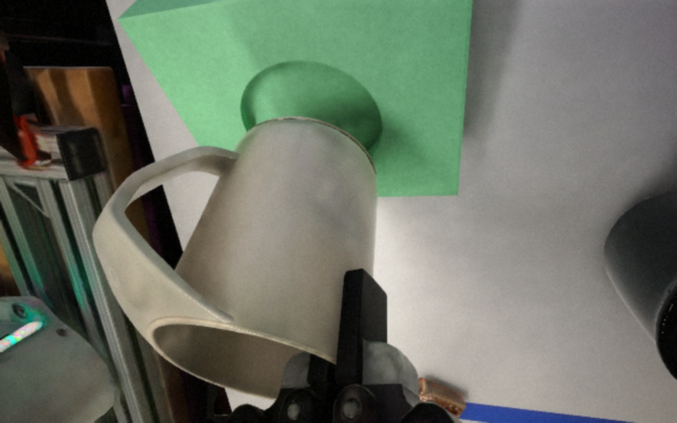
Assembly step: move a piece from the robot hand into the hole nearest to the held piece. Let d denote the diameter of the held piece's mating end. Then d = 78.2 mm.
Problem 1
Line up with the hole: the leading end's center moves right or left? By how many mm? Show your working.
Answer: Leading end at [305, 174], hole at [310, 126]
Gap along the axis ≈ 33.7 mm
Pushed straight in, it lands at [316, 133]
Its miss has a component of 7.3 px right
Scale that way ≈ 1.71 px/mm
Offset = 7.3 / 1.71 = 4.3 mm
Answer: Left, 4.3 mm
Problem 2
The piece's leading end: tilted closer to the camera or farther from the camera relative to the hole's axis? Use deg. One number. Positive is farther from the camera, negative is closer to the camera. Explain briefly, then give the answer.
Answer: Leading end at [305, 174]
50 mm back along its center line: [285, 251]
If it were straight, that would be at [285, 253]
The difference has a component of 2.1 px closer to the camera
At about 1.07 px/mm, that's 2.1 / 1.07 = 2.0 mm
Its rear end leans asin(2.0 / 50) = 2° that way, so its leading end points farther from the camera
Answer: +2
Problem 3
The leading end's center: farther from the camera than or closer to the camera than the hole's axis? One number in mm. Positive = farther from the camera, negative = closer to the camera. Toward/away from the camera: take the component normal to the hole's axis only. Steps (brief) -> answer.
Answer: Leading end at [305, 174], hole at [310, 126]
Gap along the axis ≈ 33.7 mm
Pushed straight in, it lands at [316, 133]
Its miss has a component of 4.5 px farther from the camera
Scale that way ≈ 1.29 px/mm
Offset = 4.5 / 1.29 = 3.5 mm
Answer: +3.5
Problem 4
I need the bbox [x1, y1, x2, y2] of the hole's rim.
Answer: [241, 61, 382, 175]
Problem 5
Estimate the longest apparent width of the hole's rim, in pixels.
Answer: 145 px
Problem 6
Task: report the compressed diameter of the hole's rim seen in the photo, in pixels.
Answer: 110 px
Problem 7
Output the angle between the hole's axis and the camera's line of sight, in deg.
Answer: 41 degrees
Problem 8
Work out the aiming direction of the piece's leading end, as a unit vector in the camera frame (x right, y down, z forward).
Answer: [0.13, -0.77, 0.63]
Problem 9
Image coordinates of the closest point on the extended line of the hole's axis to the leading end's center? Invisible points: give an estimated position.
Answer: [299, 168]
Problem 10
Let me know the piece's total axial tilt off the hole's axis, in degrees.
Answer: 2 degrees
